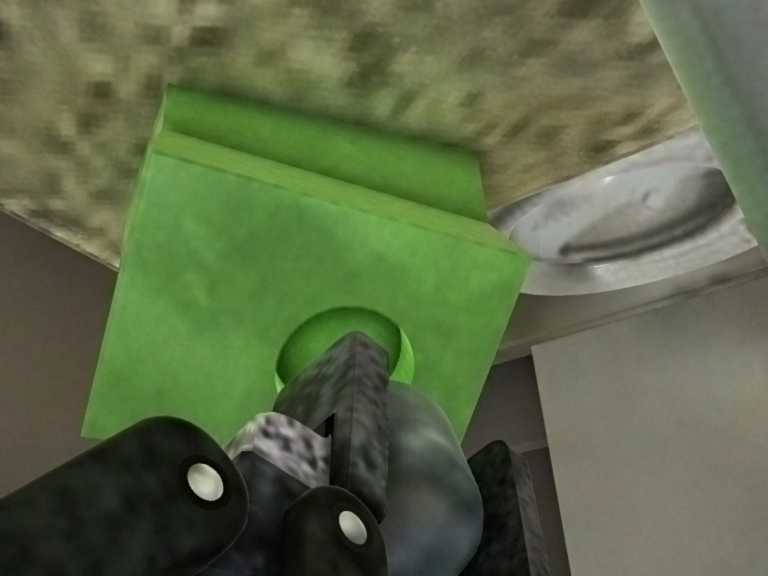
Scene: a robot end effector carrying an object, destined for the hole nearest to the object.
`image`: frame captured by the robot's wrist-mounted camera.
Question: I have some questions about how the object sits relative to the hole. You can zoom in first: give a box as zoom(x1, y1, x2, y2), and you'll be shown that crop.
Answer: zoom(170, 210, 530, 570)
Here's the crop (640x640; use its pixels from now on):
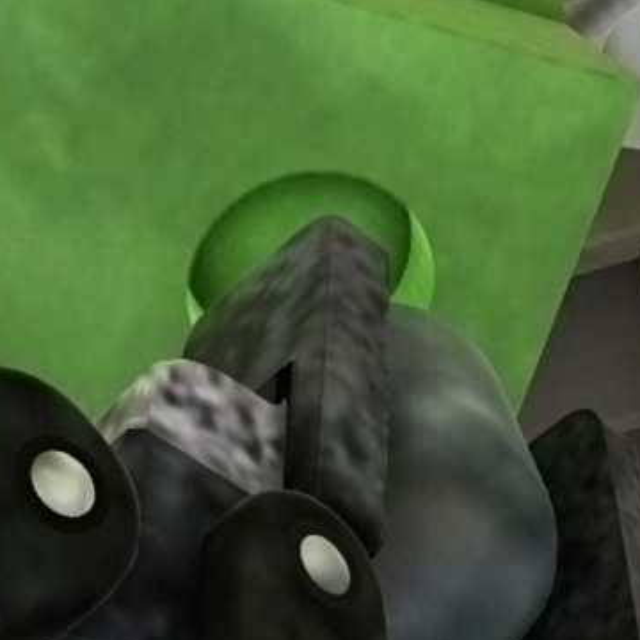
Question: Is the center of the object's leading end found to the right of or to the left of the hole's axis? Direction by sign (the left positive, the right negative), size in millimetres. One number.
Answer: 0.6
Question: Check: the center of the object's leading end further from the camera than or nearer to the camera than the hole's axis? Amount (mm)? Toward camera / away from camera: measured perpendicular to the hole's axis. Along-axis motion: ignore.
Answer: 3.0 mm nearer
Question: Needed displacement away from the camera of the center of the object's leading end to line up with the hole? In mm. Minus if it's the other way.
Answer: 3.0
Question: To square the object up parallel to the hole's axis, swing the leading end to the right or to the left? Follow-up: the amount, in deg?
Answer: 4° left
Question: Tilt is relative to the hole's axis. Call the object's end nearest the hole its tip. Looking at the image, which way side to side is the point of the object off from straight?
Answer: Right
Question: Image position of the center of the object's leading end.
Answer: (357, 436)
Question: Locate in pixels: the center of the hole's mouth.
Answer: (312, 287)
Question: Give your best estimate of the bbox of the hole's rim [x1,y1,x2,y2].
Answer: [187, 170, 432, 397]
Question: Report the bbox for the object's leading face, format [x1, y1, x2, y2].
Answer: [204, 299, 505, 563]
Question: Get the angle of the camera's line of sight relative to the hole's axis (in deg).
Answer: 27
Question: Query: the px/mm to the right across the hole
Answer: 7.7
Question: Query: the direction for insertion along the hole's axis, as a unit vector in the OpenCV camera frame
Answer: [-0.19, -0.32, 0.93]
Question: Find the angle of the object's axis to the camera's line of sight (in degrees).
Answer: 33
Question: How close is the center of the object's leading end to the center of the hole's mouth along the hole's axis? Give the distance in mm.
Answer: 41.0 mm
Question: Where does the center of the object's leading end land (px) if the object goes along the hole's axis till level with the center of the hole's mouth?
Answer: (301, 269)
